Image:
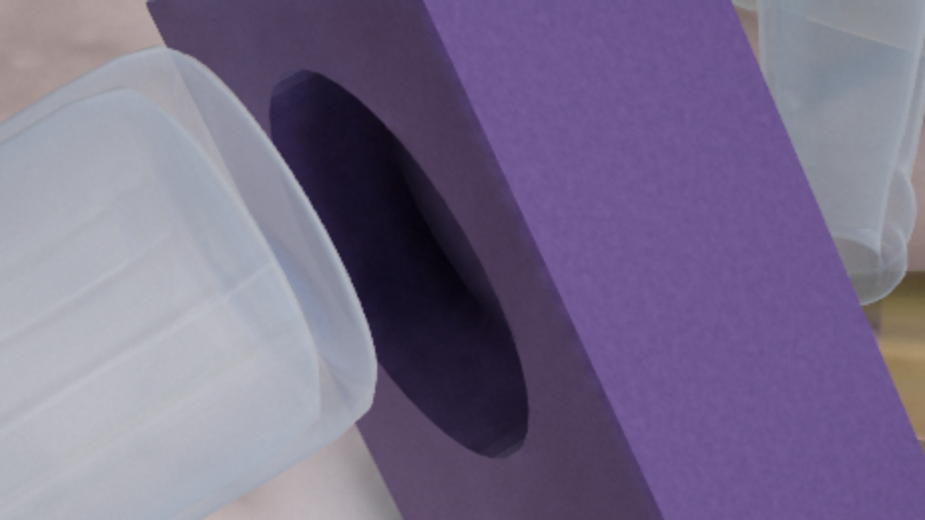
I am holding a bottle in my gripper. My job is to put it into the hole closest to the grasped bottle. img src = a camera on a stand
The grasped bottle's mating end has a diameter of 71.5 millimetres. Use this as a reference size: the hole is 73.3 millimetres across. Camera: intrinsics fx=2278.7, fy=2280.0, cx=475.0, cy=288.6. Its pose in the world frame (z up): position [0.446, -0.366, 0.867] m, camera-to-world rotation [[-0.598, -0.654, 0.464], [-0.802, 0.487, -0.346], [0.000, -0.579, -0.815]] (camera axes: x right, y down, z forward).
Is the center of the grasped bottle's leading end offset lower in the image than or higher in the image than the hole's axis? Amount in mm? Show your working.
Leading end at [271, 223], hole at [393, 267]
Gap along the axis ≈ 13.8 mm
Pushed straight in, it lands at [341, 184]
Its miss has a component of 98.8 px toward the top of the picture
Scale that way ≈ 6.05 px/mm
Offset = 98.8 / 6.05 = 16.3 mm
=> higher, 16.3 mm

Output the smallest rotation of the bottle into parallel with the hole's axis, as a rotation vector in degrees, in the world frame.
[4, 0, 2]

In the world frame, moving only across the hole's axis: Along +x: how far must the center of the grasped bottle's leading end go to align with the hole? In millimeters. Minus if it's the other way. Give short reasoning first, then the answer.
Move toward the bottom of the picture ≈ 16.3 mm, along [-0.84, 0.00, -0.54]
Move to the far side ≈ -1.5 mm, along [0.54, 0.00, -0.84]
x: 16.3 × -0.84 + -1.5 × 0.54 = -14.5 mm
=> -14.5

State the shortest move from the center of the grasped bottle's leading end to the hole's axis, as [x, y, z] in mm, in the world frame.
[-14.6, 0.0, -7.5]

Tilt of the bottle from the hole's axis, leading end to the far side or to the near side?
near side

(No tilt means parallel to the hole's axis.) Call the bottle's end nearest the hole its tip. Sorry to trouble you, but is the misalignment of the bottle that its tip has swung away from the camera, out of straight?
No

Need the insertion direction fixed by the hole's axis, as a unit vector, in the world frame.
[0.00, -1.00, 0.00]

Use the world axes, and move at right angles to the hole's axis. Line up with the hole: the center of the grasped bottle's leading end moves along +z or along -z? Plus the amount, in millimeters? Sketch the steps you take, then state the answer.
Move toward the bottom of the picture ≈ 16.3 mm, along [-0.84, 0.00, -0.54]
Move to the far side ≈ -1.5 mm, along [0.54, 0.00, -0.84]
z: 16.3 × -0.54 + -1.5 × -0.84 = -7.5 mm
=> -z, 7.5 mm
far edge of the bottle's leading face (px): [239, 247]
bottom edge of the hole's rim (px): [505, 458]
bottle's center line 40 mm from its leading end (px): [58, 347]
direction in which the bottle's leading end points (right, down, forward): [0.82, -0.50, 0.28]
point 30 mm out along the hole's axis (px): [242, 358]
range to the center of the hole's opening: 37.7 cm
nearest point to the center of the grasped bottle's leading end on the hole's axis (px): [324, 308]
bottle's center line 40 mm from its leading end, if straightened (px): [60, 345]
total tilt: 4 deg
